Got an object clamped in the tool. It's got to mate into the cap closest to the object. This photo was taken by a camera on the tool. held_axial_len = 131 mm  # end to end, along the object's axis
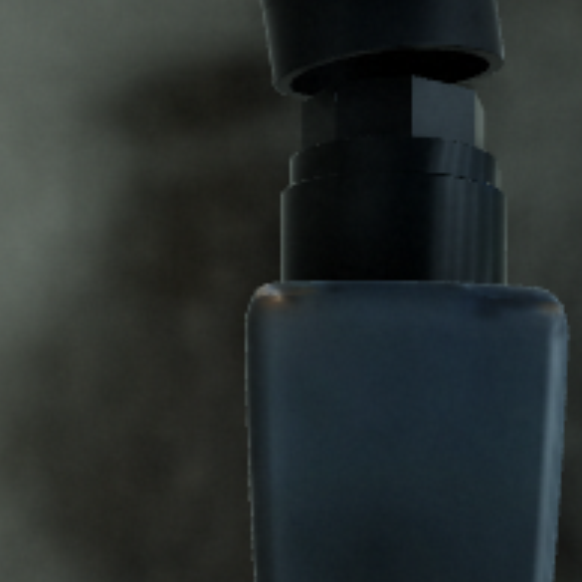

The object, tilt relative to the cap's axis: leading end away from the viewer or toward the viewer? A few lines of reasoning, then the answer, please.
If it were straight, the object would be seen about 78° from end-on
It's seen about 71° from end-on
Its tail end leans 78 - 71 = 7° toward the viewer, so its leading end points away from the viewer
Answer: away
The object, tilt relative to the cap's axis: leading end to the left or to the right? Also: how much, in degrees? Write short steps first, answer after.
Leading end at (394, 104)
50 mm back along its center line: (393, 439)
If it were straight, that would be at (434, 430)
The difference has a component of 41.0 px to the left
At about 6.85 px/mm, that's 41.0 / 6.85 = 6.0 mm
Its tail end leans asin(6.0 / 50) = 7° that way, so its leading end points to the right
Answer: right, 7°
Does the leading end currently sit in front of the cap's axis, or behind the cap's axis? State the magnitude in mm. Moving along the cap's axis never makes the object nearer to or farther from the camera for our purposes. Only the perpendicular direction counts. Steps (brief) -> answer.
Leading end at (394, 104), cap at (389, 74)
Gap along the axis ≈ 3.8 mm
Pushed straight in, it lands at (391, 80)
Its miss has a component of 6.2 px away from the viewer
Scale that way ≈ 1.55 px/mm
Offset = 6.2 / 1.55 = 4.0 mm
Answer: behind, 4.0 mm
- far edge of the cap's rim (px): (392, 93)
